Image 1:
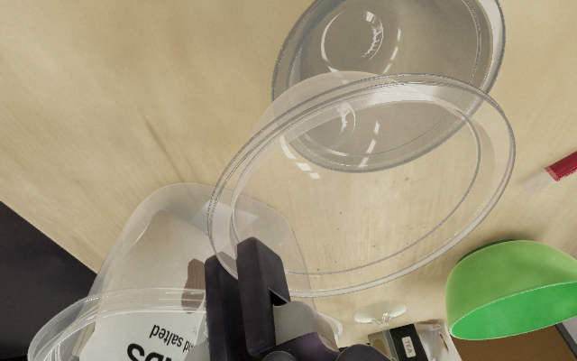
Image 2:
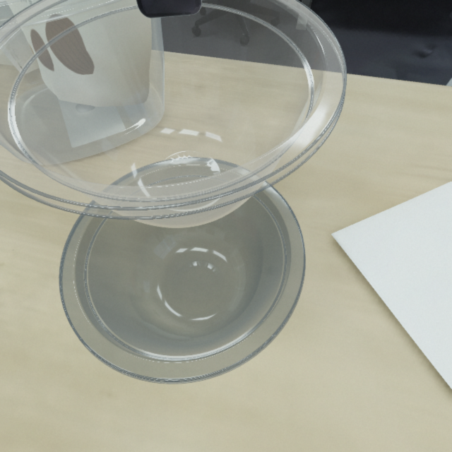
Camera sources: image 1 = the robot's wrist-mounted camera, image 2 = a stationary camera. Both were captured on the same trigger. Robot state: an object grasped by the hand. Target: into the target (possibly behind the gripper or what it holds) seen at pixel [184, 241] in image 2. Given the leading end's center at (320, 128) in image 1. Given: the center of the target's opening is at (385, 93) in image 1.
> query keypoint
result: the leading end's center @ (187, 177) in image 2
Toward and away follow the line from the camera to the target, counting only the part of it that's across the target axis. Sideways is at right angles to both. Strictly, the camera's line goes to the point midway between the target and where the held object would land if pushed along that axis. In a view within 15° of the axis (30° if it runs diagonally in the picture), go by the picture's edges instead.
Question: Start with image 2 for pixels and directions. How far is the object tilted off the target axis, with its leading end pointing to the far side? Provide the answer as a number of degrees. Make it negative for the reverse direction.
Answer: +5
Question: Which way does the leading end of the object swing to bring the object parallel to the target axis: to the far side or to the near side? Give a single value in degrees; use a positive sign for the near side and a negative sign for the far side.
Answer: +5
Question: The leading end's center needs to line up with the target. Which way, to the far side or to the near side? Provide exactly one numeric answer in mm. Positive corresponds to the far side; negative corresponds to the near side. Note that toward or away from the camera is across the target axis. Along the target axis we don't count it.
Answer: -29.9
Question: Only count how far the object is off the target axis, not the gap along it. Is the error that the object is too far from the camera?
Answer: Yes
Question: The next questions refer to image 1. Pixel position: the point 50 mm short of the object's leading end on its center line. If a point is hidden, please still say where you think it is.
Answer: (360, 213)
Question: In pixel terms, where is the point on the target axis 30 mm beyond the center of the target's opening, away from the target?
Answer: (412, 137)
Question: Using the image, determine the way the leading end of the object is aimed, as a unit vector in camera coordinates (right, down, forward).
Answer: [-0.19, -0.68, 0.71]
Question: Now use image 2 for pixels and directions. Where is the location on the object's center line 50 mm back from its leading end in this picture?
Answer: (163, 65)
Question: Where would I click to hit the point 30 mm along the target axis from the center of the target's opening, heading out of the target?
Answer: (170, 194)
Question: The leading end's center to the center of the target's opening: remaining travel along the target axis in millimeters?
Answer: 4.2 mm
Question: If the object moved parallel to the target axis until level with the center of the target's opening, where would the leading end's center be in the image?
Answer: (188, 183)
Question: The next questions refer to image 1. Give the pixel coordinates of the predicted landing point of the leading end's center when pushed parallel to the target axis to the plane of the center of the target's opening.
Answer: (318, 122)
